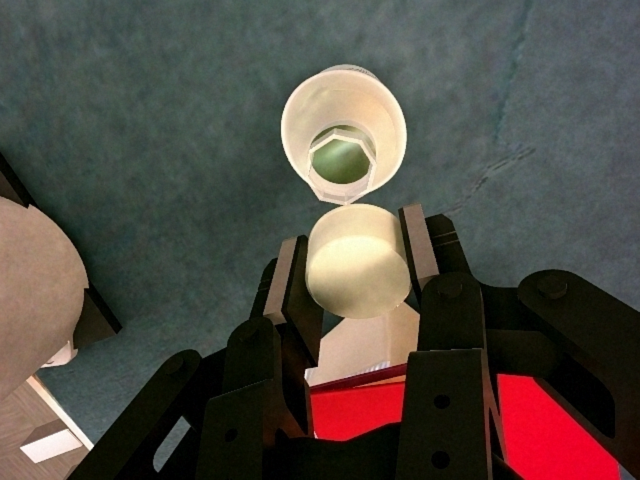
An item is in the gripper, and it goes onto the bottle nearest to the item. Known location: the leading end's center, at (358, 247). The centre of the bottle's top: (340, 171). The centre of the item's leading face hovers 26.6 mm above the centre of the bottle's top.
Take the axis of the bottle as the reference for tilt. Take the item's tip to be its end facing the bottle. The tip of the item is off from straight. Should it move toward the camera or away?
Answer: away
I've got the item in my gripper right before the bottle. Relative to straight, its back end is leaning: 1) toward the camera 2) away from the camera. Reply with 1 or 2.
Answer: 2
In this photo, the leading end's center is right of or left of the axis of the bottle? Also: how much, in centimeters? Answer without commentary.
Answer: 0.69 cm right
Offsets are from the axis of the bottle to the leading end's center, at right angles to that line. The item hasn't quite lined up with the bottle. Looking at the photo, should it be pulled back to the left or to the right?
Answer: It should be pulled back to the left.
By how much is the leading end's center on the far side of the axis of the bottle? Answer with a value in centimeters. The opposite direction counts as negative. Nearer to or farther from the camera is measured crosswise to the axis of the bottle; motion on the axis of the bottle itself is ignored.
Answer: +1.76
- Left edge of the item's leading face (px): (308, 246)
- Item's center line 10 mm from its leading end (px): (358, 267)
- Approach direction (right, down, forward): [0.07, -0.40, 0.92]
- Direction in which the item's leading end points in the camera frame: [0.06, -0.55, 0.83]
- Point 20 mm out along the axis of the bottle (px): (338, 187)
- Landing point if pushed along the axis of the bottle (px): (357, 218)
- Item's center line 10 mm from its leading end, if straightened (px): (358, 261)
